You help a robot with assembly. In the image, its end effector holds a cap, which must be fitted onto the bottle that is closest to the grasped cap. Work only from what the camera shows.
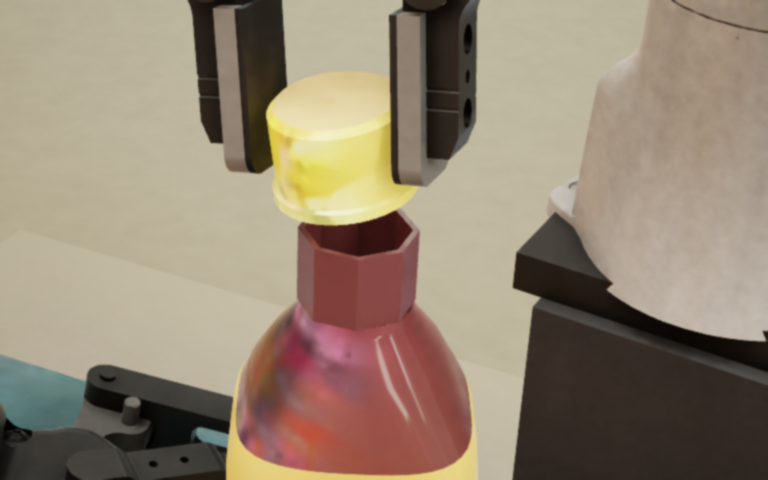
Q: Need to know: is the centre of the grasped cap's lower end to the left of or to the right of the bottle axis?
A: Left
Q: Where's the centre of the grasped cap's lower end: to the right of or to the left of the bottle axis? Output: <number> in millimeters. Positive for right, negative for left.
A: -3.1
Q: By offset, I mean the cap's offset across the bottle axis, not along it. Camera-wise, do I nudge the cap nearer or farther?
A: nearer
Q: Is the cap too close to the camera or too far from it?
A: Too far
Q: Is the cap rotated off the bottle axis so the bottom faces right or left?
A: Right
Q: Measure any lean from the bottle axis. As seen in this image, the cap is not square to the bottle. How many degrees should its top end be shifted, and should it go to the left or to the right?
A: 9 degrees, to the right
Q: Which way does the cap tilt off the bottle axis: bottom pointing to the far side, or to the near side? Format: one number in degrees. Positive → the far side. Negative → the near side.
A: 3
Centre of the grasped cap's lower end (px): (346, 187)
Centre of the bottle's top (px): (358, 228)
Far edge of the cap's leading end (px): (347, 150)
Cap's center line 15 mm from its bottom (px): (338, 130)
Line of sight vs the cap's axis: 59°
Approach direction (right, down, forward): [-0.04, 0.86, 0.51]
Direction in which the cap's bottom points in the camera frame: [0.10, 0.83, 0.55]
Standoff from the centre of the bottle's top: 9.9 mm
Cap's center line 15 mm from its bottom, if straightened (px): (348, 128)
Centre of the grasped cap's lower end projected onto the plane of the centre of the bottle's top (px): (345, 225)
